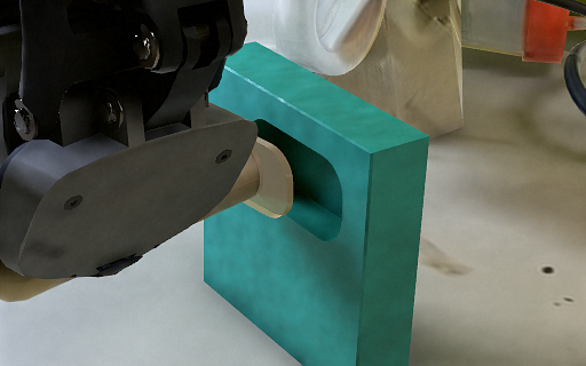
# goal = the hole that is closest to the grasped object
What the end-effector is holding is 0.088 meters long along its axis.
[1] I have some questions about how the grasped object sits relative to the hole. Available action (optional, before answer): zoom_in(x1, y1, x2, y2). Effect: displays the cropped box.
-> zoom_in(140, 30, 390, 280)
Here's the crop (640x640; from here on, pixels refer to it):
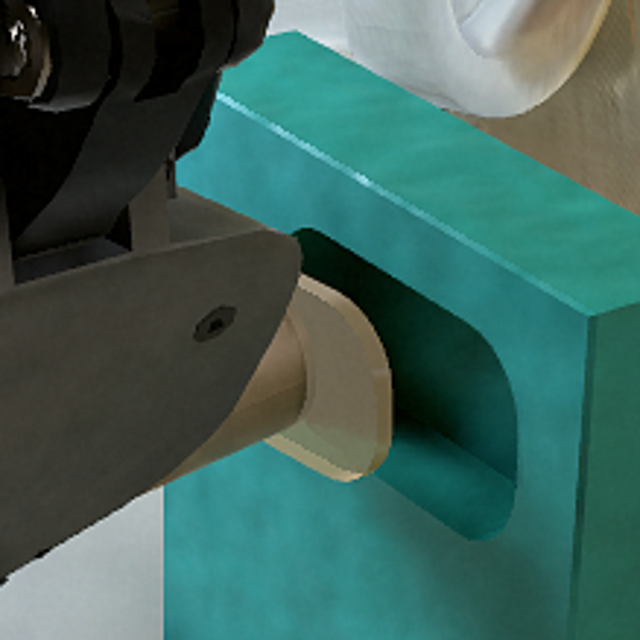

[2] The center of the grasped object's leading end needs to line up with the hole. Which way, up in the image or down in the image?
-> Down

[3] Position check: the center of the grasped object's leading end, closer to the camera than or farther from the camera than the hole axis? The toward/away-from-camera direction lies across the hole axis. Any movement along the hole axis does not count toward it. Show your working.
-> Leading end at (264, 342), hole at (389, 381)
Gap along the axis ≈ 5.5 mm
Pushed straight in, it lands at (308, 329)
Its miss has a component of 63.6 px farther from the camera
Scale that way ≈ 5.1 px/mm
Offset = 63.6 / 5.1 = 12.5 mm
Final answer: Farther

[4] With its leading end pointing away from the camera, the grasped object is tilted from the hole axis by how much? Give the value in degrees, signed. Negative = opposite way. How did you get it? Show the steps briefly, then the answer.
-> Leading end at (264, 342)
10 mm back along its center line: (189, 374)
If it were straight, that would be at (182, 365)
The difference has a component of 3.6 px closer to the camera
At about 4.73 px/mm, that's 3.6 / 4.73 = 0.8 mm
Its back end leans asin(0.8 / 10) = 5° that way, so its leading end points farther from the camera
Final answer: +5
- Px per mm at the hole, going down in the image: 9.9
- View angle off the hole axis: 58°
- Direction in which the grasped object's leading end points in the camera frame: [0.73, -0.34, 0.59]
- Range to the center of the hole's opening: 31.6 cm
